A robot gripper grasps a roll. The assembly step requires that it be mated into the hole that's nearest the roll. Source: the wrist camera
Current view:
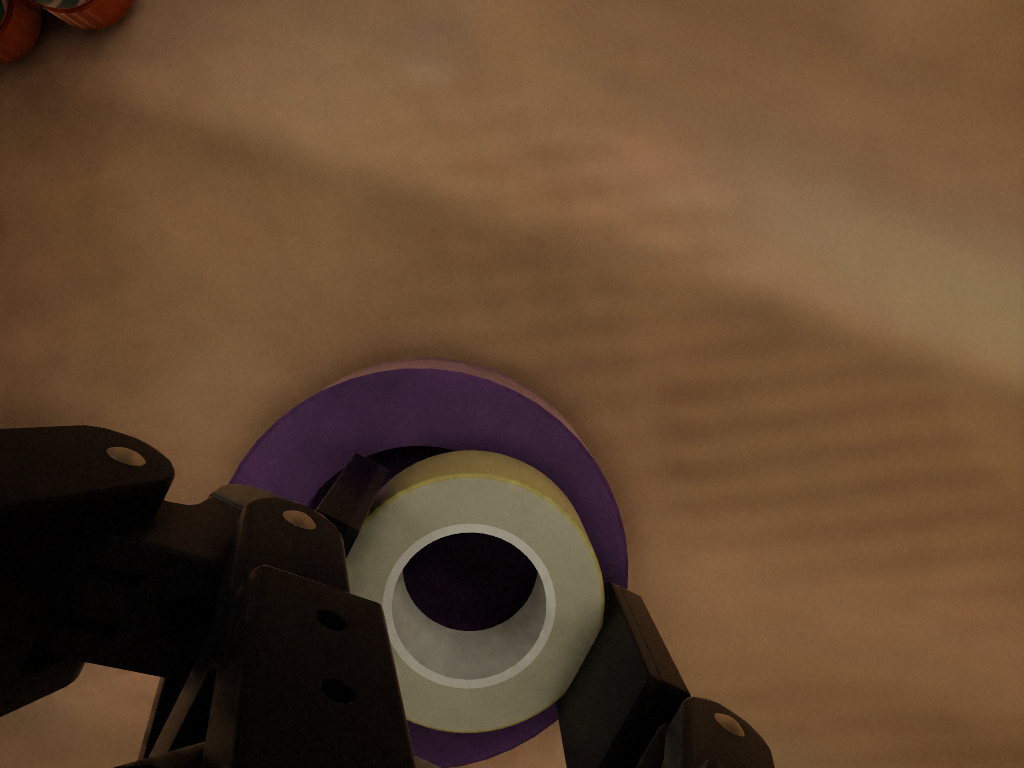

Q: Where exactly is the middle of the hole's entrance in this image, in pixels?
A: (420, 577)
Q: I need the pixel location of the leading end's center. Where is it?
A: (470, 566)
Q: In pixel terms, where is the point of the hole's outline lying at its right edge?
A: (552, 593)
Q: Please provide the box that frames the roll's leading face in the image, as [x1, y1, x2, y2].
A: [349, 449, 588, 679]
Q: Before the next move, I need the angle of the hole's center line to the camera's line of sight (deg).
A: 22°
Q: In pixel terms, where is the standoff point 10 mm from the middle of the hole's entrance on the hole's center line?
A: (415, 598)
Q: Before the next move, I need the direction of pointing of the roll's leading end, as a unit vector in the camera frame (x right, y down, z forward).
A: [-0.05, -0.13, 0.99]
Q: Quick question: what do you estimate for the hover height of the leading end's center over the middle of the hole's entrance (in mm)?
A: 1.6 mm
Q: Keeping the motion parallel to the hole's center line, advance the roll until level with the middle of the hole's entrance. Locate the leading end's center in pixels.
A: (470, 563)
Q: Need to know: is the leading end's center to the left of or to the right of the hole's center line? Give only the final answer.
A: Right
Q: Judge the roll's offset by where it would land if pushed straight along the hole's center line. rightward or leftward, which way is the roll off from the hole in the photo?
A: rightward
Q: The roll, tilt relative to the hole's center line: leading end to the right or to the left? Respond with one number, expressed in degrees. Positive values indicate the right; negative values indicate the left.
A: -1
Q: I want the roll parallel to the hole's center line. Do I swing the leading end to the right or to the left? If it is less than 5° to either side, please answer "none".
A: none
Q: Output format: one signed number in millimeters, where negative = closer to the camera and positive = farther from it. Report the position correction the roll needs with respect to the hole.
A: 3.9
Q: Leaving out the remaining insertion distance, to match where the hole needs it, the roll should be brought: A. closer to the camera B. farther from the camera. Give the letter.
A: B
